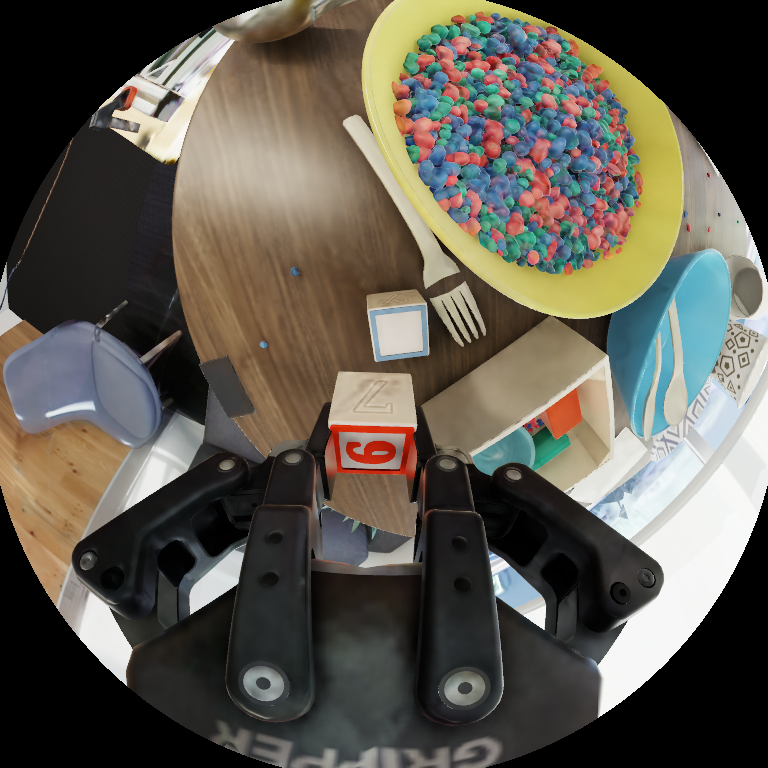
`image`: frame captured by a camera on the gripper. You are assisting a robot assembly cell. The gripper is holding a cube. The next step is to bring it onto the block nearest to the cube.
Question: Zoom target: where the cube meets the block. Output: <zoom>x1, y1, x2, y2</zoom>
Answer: <zoom>250, 270, 490, 510</zoom>
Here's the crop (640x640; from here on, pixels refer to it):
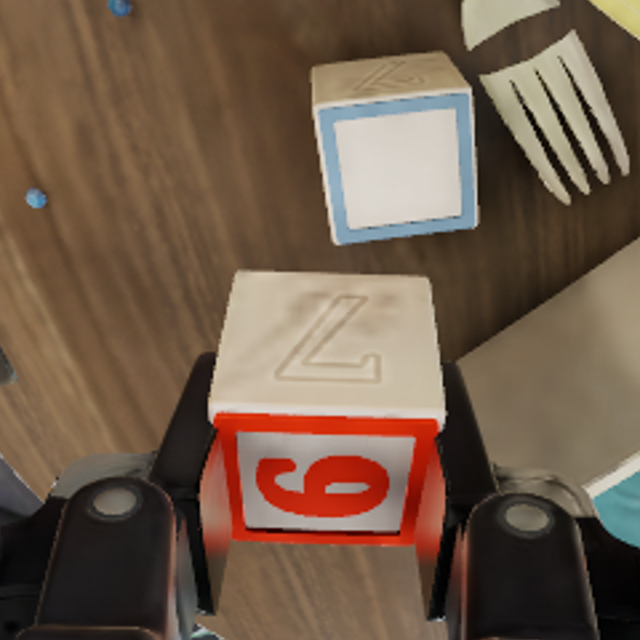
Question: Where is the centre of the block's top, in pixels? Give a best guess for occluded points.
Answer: (401,171)
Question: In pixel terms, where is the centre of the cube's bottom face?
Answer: (329,343)
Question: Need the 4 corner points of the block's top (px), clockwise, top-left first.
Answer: (316,110), (470,91), (476,228), (336,246)
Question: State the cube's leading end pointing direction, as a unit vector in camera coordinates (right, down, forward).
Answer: [-0.01, -0.62, 0.78]
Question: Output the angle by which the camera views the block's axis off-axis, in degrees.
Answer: 24
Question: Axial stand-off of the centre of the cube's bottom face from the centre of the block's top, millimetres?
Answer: 29.6 mm
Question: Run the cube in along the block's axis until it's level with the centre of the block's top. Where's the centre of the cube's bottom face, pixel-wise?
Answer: (323,256)
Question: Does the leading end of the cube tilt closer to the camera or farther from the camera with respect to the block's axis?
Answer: Closer
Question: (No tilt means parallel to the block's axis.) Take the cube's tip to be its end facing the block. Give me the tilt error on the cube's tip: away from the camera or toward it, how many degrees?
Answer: Toward the camera, 5°
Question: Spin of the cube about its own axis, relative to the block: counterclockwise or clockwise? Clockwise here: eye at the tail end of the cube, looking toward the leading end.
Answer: Clockwise
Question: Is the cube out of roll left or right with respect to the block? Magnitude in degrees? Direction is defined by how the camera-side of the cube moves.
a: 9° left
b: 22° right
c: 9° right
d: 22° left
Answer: c
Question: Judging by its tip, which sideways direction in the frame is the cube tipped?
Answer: Right
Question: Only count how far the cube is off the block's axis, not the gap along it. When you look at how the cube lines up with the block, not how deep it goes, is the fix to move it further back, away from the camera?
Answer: No
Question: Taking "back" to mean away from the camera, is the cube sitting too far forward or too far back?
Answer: too far back
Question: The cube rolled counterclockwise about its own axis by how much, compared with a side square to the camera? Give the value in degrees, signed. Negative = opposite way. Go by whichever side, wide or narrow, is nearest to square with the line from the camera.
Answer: 0
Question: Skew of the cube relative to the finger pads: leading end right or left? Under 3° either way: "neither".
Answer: neither
